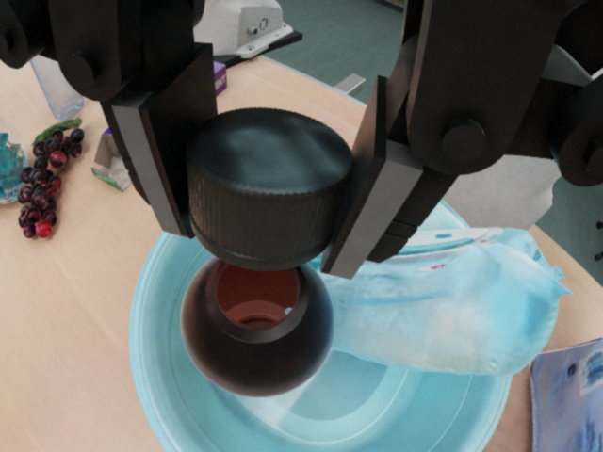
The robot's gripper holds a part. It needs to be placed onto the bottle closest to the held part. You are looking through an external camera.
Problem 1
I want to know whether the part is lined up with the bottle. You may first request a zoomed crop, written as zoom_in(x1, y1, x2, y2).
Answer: zoom_in(110, 90, 470, 450)
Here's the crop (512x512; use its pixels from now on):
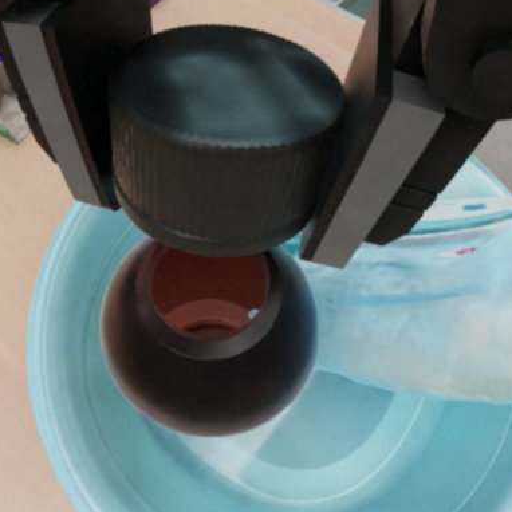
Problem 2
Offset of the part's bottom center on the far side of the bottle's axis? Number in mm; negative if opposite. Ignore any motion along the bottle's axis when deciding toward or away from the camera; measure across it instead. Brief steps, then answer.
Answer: Bottom at (217, 173), bottle at (208, 285)
Gap along the axis ≈ 36.1 mm
Pushed straight on, it lands at (214, 263)
Its miss has a component of 22.1 px further from the camera
Scale that way ≈ 4.29 px/mm
Offset = 22.1 / 4.29 = 5.2 mm
Answer: 5.2
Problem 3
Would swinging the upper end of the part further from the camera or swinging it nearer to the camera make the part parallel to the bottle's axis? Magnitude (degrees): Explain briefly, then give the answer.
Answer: If it were straight, the part would be seen about 33° from end-on
It's seen about 47° from end-on
Its upper end leans 47 - 33 = 14° further from the camera, so its bottom points nearer to the camera
Answer: 14° nearer
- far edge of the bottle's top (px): (210, 219)
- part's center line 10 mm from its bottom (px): (224, 118)
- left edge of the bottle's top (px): (134, 283)
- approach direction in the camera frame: [-0.13, 0.51, 0.85]
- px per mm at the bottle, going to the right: 4.6
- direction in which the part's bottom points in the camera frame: [-0.17, 0.70, 0.70]
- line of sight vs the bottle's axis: 19°
